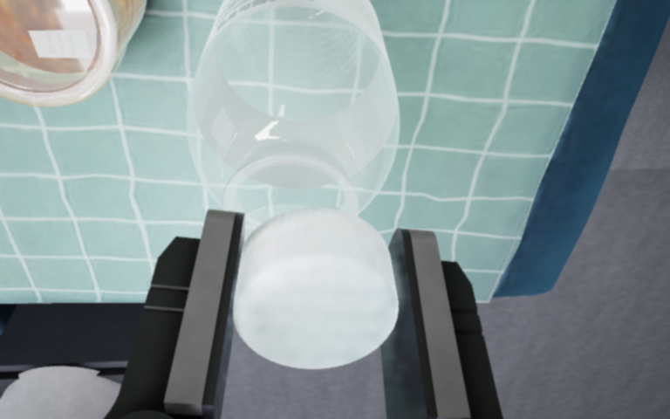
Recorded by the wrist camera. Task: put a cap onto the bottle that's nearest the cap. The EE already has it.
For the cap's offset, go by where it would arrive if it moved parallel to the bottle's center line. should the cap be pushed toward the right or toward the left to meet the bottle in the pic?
toward the left
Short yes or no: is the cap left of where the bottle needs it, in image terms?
No
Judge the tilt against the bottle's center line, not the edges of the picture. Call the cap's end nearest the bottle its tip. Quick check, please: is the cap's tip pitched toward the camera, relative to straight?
No
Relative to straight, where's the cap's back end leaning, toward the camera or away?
It's leaning toward the camera.
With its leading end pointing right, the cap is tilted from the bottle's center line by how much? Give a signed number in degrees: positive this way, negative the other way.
-1
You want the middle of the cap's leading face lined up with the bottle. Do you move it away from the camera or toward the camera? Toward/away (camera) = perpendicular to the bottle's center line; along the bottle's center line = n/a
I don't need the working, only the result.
away
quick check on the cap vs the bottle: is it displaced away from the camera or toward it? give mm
toward the camera, 1 mm
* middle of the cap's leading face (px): (314, 267)
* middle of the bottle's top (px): (288, 252)
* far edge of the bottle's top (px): (289, 293)
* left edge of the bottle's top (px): (225, 251)
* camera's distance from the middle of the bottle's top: 10.8 cm
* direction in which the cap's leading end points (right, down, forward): [-0.05, -0.59, 0.81]
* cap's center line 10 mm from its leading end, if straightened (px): (315, 307)
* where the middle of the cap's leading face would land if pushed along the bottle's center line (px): (314, 249)
